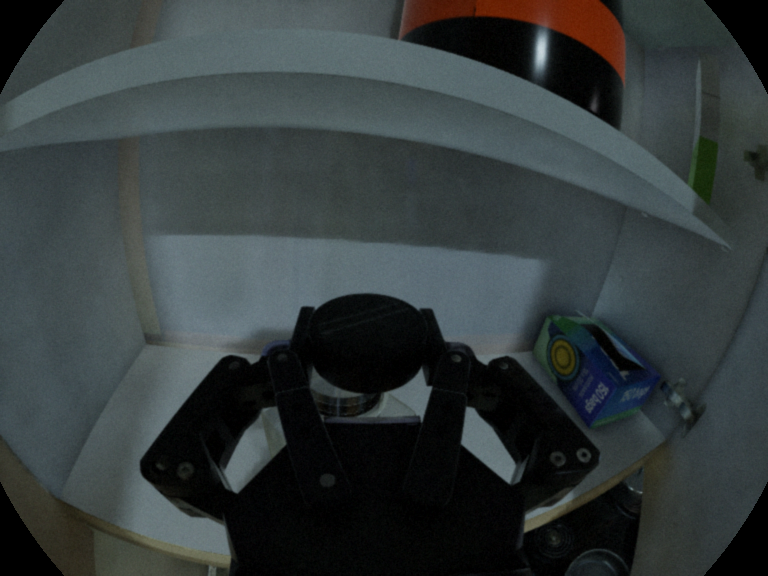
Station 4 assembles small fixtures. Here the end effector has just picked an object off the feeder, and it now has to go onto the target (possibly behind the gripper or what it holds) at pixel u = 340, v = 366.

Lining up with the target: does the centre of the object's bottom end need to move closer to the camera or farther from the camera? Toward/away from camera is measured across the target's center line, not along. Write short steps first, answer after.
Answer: Leading end at (367, 353), target at (340, 366)
Gap along the axis ≈ 14.5 mm
Pushed straight on, it lands at (364, 375)
Its miss has a component of 6.0 px closer to the camera
Scale that way ≈ 1.23 px/mm
Offset = 6.0 / 1.23 = 4.9 mm
So: Farther
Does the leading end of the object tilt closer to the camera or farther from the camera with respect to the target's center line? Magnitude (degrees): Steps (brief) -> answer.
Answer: Leading end at (367, 353)
10 mm back along its center line: (367, 337)
If it were straight, that would be at (369, 336)
The difference has a component of 0.6 px closer to the camera
At about 1.18 px/mm, that's 0.6 / 1.18 = 0.5 mm
Its back end leans asin(0.5 / 10) = 3° that way, so its leading end points farther from the camera
So: Farther, 3°
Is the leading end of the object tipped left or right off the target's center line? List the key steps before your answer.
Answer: Leading end at (367, 353)
10 mm back along its center line: (367, 337)
If it were straight, that would be at (369, 336)
The difference has a component of 1.8 px left
At about 2.12 px/mm, that's 1.8 / 2.12 = 0.8 mm
Its back end leans asin(0.8 / 10) = 5° that way, so its leading end points right
So: Right
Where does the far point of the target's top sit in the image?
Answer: (344, 340)
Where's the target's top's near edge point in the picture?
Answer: (335, 399)
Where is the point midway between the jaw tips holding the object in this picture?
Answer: (366, 318)
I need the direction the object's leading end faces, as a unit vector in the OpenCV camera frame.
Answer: [-0.05, 0.89, 0.46]
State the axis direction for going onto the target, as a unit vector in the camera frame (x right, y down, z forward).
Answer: [-0.13, 0.90, 0.41]
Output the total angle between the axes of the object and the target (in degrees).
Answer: 6°
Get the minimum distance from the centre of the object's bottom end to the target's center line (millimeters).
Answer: 13.7 mm
